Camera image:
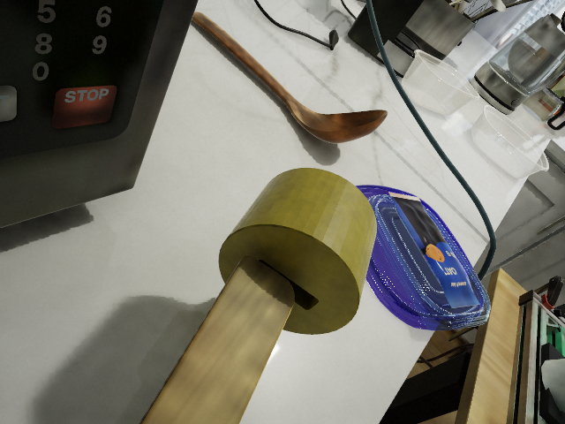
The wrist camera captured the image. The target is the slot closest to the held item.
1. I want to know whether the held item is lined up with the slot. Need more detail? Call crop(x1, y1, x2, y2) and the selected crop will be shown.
crop(120, 150, 390, 420)
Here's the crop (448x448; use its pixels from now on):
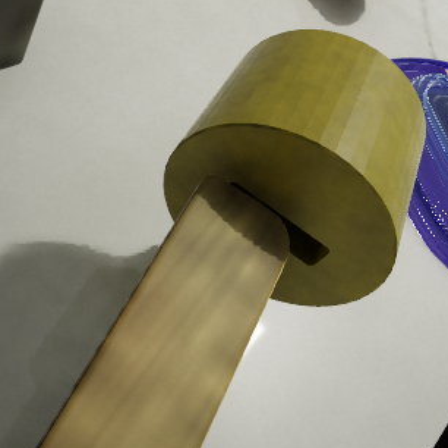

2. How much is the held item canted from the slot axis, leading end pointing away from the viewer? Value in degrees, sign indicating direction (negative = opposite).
3

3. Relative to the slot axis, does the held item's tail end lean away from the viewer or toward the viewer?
Toward

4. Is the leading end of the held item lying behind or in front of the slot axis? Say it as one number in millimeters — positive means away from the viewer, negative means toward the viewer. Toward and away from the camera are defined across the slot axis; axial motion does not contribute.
-7

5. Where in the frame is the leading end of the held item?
(252, 204)

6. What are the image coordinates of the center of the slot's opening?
(272, 224)

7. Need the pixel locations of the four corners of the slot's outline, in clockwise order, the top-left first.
(232, 179), (332, 251), (311, 267), (215, 199)

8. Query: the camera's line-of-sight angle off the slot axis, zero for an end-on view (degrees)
51 degrees

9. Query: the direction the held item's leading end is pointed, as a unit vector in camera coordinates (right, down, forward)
[0.34, -0.51, 0.79]

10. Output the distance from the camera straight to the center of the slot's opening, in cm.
16.9 cm

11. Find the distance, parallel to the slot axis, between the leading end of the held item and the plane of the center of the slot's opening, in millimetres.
3 mm

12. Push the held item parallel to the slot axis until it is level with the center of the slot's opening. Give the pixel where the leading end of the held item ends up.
(256, 197)
